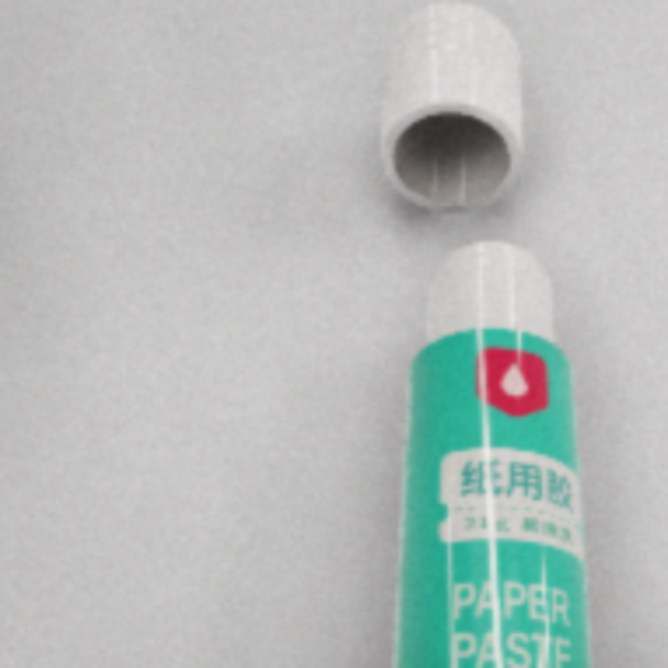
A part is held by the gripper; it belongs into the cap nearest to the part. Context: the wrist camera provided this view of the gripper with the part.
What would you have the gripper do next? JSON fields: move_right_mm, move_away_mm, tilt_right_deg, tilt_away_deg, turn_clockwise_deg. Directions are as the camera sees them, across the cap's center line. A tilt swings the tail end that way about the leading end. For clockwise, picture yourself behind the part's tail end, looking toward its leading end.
{"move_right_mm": -6.5, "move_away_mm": 2.4, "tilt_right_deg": 0, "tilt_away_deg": 3, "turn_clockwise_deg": 0}

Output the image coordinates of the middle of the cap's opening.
[452, 162]

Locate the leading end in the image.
[489, 280]

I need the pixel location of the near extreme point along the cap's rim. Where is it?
[450, 112]

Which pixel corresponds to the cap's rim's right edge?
[510, 163]

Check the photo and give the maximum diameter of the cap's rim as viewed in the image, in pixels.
117 px

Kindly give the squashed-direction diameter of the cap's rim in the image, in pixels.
91 px

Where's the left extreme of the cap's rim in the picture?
[392, 161]

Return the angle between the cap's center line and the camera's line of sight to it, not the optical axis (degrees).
44°

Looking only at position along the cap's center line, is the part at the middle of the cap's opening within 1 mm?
No

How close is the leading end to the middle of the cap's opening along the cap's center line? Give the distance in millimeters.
28.0 mm

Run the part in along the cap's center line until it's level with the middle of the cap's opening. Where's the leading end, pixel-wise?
[488, 152]

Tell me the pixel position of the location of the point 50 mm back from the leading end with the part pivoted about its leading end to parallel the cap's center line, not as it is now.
[492, 577]

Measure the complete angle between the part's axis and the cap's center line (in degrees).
3°
